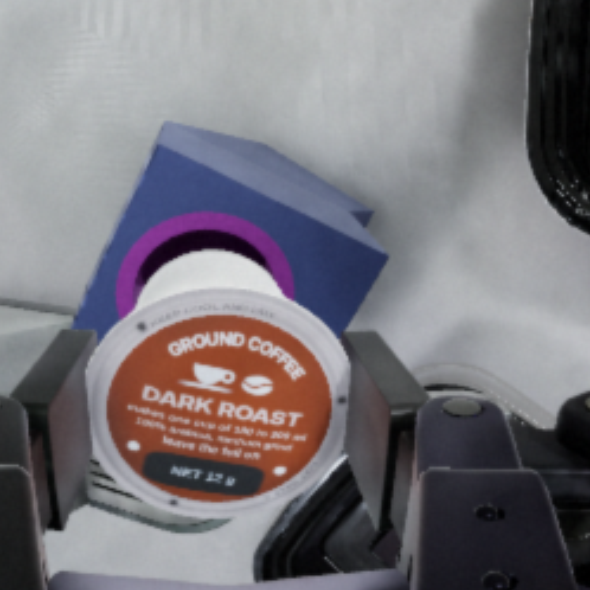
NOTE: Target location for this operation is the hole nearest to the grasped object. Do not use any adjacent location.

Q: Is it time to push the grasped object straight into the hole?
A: Not yet. Swing the grasped object's tail end 3° further from the camera, pivoting on its leading end. Move the grasped object 0.0010 m to the left and 0.0061 m further from the camera. Then push it straight in.

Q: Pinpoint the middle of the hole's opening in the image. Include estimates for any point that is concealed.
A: (205, 298)

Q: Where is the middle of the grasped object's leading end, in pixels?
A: (211, 319)

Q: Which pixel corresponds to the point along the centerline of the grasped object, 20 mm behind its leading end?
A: (214, 356)

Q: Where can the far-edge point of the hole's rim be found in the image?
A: (211, 360)

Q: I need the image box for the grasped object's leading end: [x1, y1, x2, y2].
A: [136, 248, 285, 384]

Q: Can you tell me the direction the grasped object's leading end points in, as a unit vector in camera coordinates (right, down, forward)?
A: [-0.09, -0.19, 0.98]

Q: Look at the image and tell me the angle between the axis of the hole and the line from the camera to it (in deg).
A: 24°

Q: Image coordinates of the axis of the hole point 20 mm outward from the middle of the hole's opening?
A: (207, 329)

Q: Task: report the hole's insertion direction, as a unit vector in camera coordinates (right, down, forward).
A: [-0.09, -0.24, 0.97]

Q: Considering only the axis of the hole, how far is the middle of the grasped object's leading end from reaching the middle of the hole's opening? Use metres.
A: 0.0271 m

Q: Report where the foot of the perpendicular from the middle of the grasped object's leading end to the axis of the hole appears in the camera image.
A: (209, 341)

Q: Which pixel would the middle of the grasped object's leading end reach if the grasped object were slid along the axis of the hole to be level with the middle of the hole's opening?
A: (207, 278)
